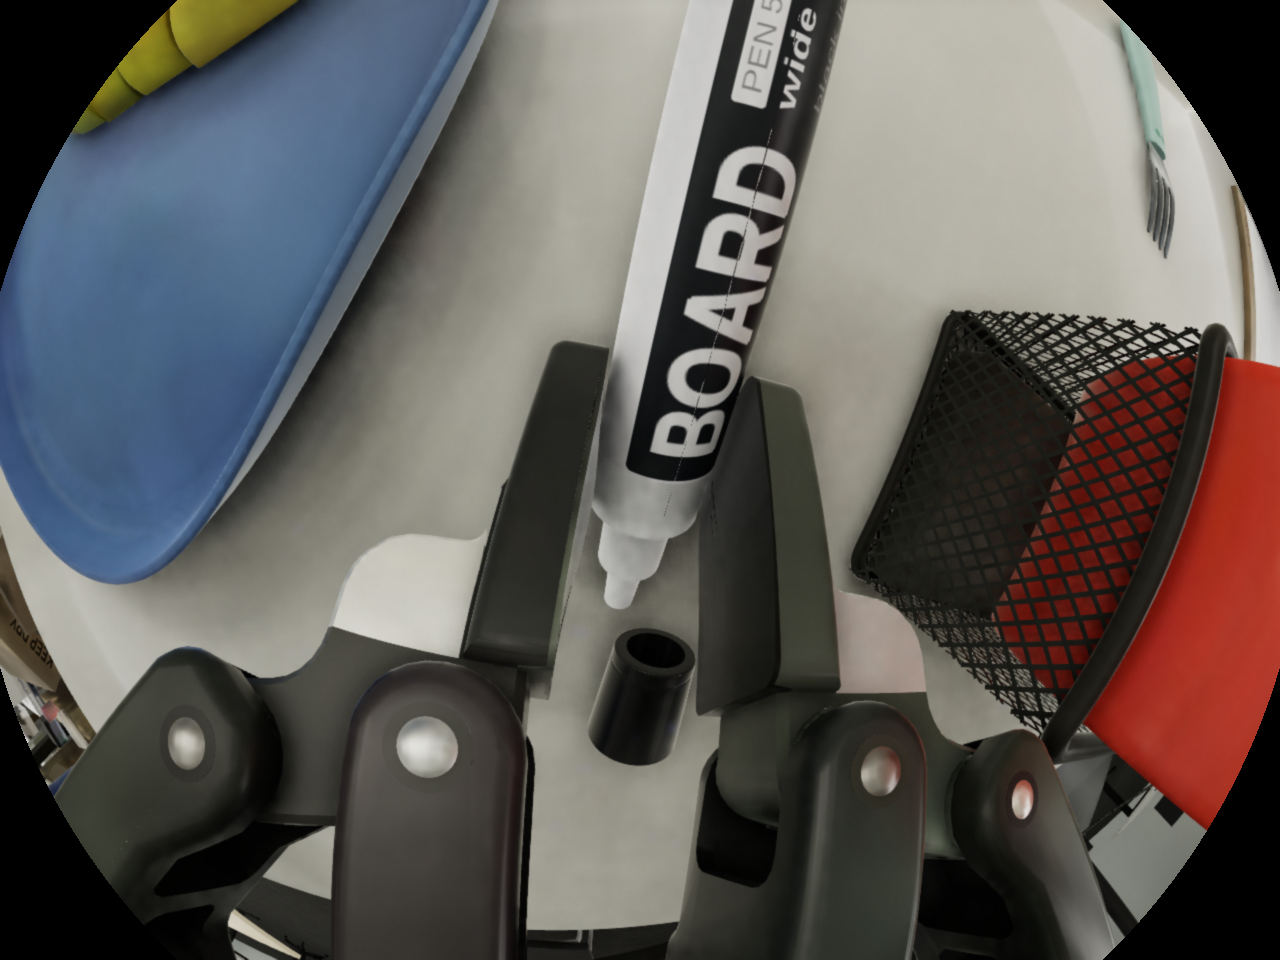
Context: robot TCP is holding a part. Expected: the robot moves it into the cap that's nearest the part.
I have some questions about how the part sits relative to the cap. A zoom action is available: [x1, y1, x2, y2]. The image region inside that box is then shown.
[470, 450, 760, 740]
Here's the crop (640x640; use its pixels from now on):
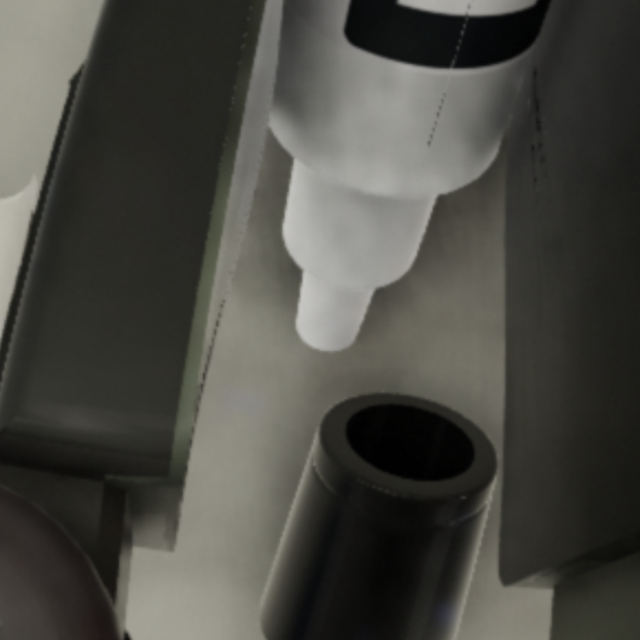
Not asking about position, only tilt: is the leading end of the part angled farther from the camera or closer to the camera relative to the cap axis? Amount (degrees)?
farther, 22°
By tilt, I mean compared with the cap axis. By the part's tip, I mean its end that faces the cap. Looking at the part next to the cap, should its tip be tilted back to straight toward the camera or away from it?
Its tip should be tilted back toward the camera.
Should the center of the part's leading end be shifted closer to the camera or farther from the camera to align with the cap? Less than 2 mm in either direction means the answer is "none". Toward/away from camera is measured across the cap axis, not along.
closer
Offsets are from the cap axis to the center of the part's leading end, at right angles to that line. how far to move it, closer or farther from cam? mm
closer, 4.5 mm
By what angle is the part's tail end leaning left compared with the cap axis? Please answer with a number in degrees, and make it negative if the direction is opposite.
-3
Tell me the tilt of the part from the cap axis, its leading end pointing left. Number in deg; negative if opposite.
3
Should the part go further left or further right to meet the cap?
right
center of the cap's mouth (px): (410, 440)
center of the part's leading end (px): (325, 334)
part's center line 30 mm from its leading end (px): (399, 48)
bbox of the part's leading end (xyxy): [294, 310, 355, 358]
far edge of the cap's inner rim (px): (415, 407)
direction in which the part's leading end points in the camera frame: [-0.19, 0.79, 0.58]
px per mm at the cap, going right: 12.0
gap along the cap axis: 5.6 mm
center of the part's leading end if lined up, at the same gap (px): (425, 385)
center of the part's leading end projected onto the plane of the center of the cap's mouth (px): (313, 388)
